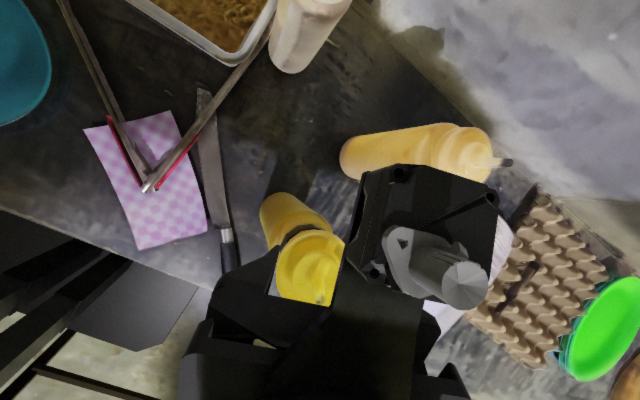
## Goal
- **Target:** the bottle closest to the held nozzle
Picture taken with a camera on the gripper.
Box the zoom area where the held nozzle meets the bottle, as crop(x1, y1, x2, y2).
crop(220, 190, 370, 340)
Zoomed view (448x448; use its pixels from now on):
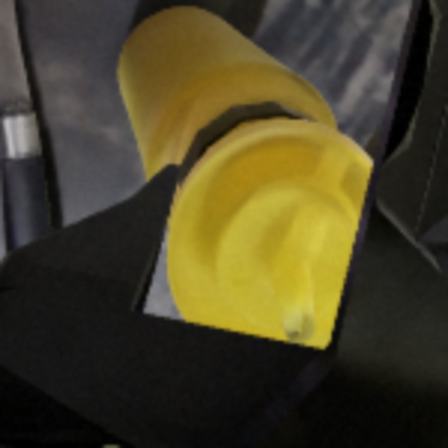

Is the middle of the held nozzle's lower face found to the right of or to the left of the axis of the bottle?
Left

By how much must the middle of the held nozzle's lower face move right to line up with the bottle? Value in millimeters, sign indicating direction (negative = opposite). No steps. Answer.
+5.9

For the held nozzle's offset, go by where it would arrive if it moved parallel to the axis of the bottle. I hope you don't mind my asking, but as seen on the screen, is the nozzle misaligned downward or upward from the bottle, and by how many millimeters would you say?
Upward, 4.9 mm

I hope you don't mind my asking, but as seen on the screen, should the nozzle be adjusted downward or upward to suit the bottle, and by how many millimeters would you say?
Downward, 4.9 mm

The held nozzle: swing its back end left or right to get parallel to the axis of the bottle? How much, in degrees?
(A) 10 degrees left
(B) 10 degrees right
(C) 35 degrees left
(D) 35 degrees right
B

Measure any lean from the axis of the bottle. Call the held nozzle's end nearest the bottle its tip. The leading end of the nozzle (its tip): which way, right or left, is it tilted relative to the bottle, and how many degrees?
Right, 10°

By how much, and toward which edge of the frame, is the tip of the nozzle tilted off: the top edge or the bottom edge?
4° toward the bottom edge

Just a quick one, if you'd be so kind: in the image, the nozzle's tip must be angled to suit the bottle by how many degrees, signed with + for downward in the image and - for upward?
-4°
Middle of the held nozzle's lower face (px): (280, 229)
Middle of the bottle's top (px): (270, 196)
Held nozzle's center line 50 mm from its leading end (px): (299, 321)
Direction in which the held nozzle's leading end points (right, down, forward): [-0.09, -0.09, 0.99]
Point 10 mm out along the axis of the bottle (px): (278, 208)
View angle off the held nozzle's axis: 20 degrees
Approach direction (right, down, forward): [-0.27, -0.15, 0.95]
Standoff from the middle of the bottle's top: 35.6 mm
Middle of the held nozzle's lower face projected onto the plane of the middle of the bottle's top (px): (250, 181)
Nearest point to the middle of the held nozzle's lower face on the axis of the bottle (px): (303, 245)
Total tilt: 11 degrees
